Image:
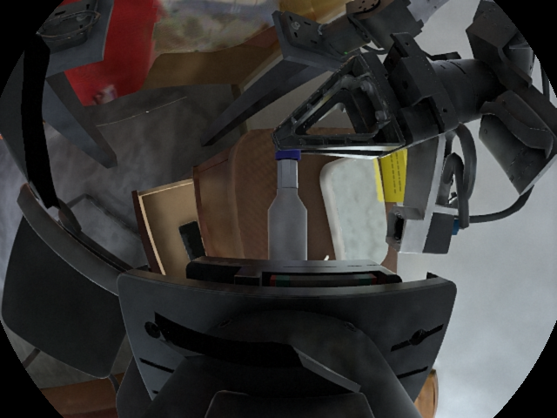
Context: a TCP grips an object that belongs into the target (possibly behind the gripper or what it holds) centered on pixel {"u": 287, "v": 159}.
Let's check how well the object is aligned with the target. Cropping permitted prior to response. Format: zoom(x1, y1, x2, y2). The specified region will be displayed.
zoom(250, 110, 360, 220)
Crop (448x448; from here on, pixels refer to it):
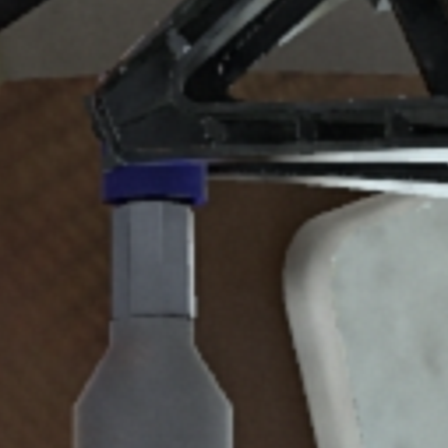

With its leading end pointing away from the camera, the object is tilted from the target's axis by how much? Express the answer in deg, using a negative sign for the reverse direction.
8
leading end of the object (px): (152, 211)
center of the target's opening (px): (153, 201)
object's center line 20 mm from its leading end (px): (154, 329)
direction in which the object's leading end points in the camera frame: [-0.01, -1.00, 0.03]
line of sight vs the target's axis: 83°
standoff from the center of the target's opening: 2.0 mm
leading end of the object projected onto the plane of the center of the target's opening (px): (152, 200)
